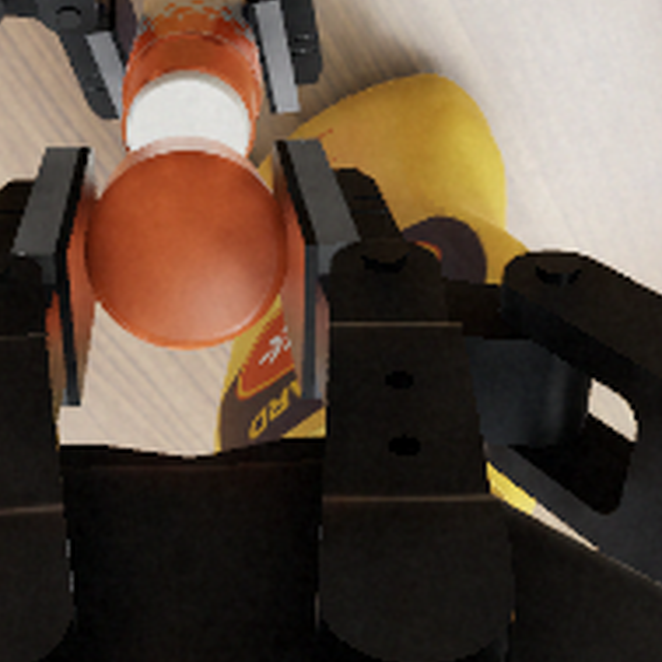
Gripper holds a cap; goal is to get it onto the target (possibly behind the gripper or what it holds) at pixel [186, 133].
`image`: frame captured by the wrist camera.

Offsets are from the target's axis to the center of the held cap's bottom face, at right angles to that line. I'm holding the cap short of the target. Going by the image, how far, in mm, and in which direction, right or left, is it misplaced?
1.6 mm, right
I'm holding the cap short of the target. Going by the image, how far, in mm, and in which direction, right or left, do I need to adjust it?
1.6 mm, left
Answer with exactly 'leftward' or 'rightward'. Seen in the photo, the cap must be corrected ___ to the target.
leftward
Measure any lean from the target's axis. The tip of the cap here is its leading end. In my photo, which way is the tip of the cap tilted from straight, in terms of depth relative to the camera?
Away from the camera
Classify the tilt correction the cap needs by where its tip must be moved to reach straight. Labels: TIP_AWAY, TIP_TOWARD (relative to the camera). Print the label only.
TIP_TOWARD
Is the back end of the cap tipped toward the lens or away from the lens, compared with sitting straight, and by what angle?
Toward the lens, 20°
